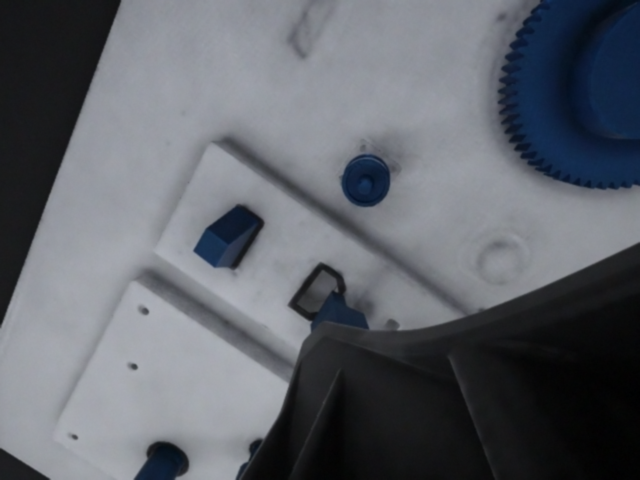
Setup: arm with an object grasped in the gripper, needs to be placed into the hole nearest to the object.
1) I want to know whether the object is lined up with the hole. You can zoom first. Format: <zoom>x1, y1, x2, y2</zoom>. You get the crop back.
<zoom>280, 230, 400, 350</zoom>
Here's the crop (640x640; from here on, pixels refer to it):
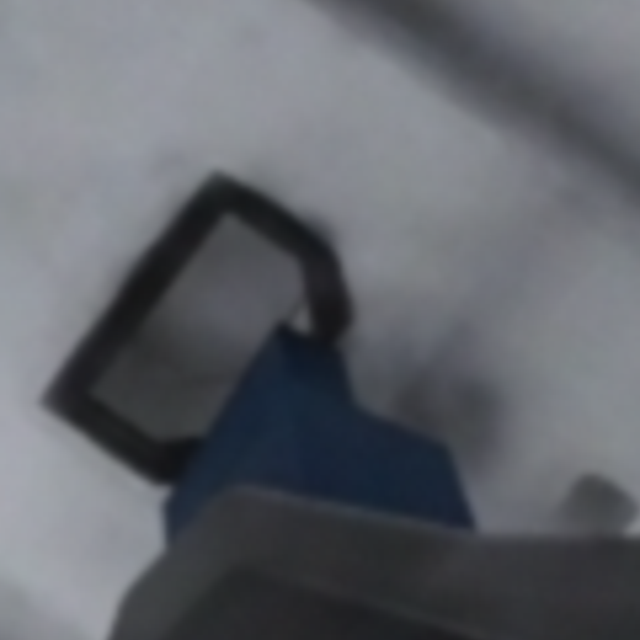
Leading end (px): (267, 437)
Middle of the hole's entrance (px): (210, 345)
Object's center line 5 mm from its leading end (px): (274, 479)
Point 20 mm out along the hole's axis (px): (159, 495)
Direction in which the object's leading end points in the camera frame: [-0.07, -0.36, 0.93]
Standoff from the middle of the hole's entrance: 2 mm
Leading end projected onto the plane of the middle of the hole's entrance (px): (270, 425)
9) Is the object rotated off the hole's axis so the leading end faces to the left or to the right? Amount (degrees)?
Left, 13°
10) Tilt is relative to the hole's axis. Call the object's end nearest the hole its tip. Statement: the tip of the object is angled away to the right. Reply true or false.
false
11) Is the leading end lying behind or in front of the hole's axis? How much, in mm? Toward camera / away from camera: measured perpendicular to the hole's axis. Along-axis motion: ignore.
Behind, 5 mm
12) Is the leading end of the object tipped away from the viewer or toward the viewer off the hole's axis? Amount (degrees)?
Toward, 1°
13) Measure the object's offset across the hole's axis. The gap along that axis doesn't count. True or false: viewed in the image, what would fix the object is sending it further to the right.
False
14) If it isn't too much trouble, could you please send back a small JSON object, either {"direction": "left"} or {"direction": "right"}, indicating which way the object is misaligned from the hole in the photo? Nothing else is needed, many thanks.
{"direction": "right"}
